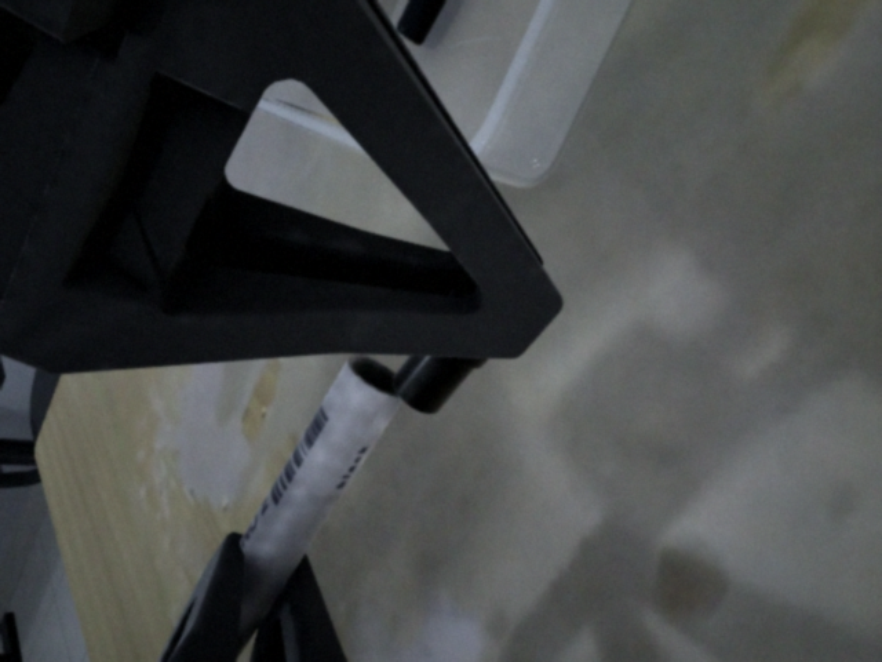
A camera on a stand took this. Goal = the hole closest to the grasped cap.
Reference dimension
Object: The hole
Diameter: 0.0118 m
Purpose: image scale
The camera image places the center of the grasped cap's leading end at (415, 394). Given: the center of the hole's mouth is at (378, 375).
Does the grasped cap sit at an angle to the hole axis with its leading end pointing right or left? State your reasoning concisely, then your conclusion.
Leading end at (415, 394)
10 mm back along its center line: (443, 359)
If it were straight, that would be at (441, 355)
The difference has a component of 4.0 px right
At about 5.04 px/mm, that's 4.0 / 5.04 = 0.8 mm
Its back end leans asin(0.8 / 10) = 5° that way, so its leading end points left
Final answer: left
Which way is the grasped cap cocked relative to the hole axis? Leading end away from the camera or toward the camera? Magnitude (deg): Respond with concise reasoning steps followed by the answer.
If it were straight, the grasped cap would be seen about 68° from end-on
It's seen about 61° from end-on
Its back end leans 68 - 61 = 7° toward the camera, so its leading end points away from the camera
Final answer: away, 7 degrees
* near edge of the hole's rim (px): (371, 384)
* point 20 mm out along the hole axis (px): (428, 294)
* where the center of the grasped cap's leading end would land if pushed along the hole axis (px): (413, 398)
